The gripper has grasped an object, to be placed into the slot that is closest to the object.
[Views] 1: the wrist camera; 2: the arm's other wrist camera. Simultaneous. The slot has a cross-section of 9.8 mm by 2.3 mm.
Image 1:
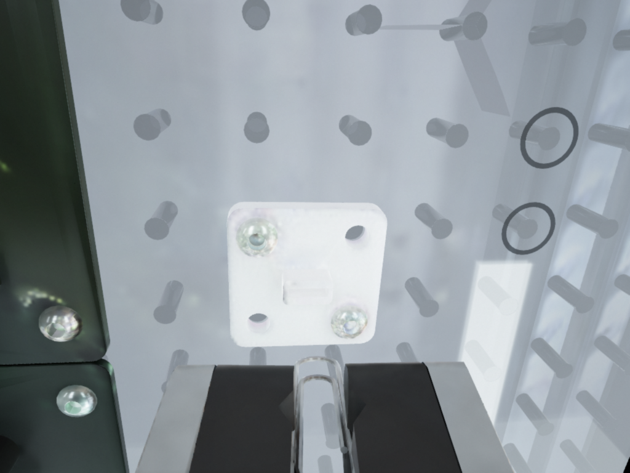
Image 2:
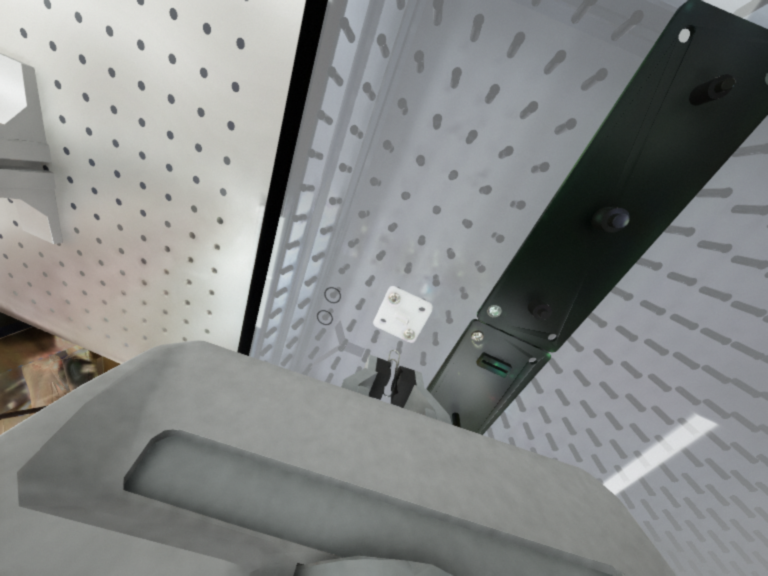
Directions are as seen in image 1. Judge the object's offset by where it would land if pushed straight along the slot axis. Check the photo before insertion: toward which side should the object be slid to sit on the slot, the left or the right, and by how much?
The right, 1.0 mm

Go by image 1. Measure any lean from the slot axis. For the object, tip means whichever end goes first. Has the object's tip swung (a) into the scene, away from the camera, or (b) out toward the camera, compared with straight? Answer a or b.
a

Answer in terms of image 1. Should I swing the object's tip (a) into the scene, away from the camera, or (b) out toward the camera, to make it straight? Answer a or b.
b

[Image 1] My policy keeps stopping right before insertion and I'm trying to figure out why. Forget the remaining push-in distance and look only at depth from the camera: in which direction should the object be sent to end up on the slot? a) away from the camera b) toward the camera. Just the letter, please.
a

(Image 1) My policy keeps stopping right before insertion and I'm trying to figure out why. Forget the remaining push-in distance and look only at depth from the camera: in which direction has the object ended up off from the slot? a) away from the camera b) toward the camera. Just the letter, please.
b

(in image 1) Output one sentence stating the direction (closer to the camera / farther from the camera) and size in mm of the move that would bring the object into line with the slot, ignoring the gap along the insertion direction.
Move it 6.1 mm farther from the camera.

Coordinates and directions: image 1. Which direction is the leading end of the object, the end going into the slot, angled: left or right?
right
